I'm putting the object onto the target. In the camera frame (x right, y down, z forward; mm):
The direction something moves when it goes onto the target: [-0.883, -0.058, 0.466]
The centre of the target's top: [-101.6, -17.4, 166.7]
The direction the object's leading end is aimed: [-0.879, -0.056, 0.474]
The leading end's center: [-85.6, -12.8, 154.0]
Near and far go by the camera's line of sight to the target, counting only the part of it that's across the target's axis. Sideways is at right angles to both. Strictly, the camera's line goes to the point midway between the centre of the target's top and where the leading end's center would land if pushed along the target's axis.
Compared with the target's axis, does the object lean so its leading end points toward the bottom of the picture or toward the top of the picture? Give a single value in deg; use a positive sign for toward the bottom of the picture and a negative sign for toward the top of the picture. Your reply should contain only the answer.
0.1
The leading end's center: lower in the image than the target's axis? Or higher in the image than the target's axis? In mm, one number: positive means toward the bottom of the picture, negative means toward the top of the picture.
3
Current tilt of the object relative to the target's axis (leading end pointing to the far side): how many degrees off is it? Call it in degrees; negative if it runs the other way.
0.5
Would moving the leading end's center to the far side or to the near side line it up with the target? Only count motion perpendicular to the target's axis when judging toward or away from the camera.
far side
